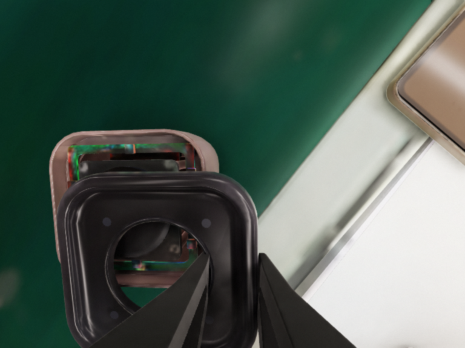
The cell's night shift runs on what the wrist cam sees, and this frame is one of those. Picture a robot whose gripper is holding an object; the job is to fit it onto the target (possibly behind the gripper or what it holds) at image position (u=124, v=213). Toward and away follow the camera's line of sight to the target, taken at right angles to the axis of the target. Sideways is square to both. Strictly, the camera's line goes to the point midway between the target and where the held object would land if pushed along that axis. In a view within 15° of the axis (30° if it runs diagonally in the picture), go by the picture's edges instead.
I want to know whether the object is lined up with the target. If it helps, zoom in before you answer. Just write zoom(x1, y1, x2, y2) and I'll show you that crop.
zoom(50, 68, 330, 348)
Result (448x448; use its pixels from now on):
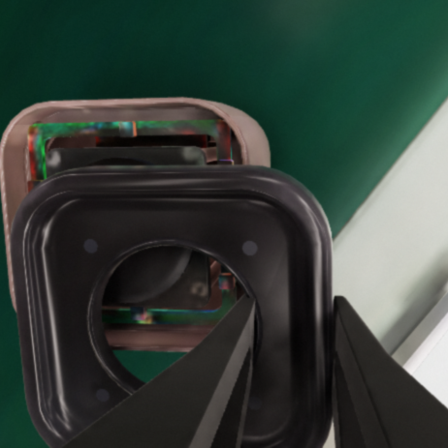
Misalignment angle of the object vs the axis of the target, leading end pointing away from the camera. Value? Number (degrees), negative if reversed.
-1
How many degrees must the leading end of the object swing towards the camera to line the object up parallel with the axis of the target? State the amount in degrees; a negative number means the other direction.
-1
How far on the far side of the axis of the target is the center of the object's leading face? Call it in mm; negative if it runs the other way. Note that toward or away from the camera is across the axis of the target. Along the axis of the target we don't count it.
-2.7
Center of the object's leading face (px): [179, 316]
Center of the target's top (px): [119, 232]
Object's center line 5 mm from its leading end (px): [172, 325]
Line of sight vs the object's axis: 35°
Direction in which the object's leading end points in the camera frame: [0.09, -0.11, 0.99]
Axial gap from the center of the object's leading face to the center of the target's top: 7.9 mm
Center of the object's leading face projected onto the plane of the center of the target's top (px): [188, 304]
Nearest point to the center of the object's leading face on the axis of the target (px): [104, 239]
